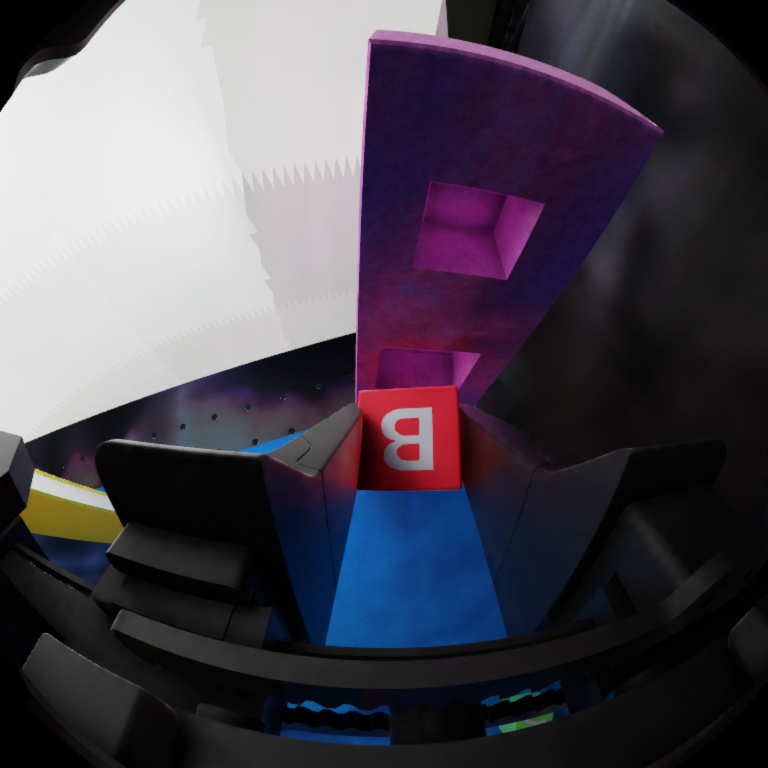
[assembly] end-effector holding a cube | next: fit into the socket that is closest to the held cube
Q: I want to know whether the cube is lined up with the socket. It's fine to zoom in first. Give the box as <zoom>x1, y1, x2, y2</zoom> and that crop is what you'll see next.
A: <zoom>270, 290, 520, 540</zoom>
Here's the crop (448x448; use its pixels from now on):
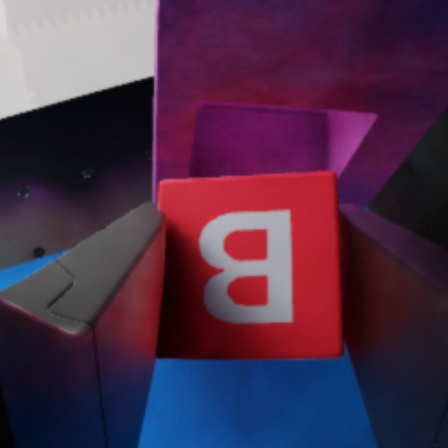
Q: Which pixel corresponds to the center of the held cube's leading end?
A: (256, 198)
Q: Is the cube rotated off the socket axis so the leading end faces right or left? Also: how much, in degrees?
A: 0.3 deg left
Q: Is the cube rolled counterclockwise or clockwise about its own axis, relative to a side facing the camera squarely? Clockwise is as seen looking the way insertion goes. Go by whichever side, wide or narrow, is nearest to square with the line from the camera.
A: counterclockwise
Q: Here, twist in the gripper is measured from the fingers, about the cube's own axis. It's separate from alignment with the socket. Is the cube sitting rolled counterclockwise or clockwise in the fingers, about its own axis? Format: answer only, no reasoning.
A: counterclockwise
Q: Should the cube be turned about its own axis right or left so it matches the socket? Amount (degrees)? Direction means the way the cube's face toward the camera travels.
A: 16.2 deg right
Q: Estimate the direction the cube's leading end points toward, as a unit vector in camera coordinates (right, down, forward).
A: [0.01, -0.95, 0.32]
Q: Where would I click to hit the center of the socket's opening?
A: (274, 149)
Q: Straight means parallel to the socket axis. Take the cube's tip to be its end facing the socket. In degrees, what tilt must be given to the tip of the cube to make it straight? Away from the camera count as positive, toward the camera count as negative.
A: +7.5°
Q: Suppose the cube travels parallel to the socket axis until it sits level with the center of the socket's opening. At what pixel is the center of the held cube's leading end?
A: (256, 153)
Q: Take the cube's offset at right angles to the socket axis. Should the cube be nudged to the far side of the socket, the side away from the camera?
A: No
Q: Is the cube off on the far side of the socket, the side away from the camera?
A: Yes
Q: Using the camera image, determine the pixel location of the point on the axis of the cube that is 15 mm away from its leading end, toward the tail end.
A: (257, 278)
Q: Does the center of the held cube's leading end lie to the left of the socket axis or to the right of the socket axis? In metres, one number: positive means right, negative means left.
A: -0.003
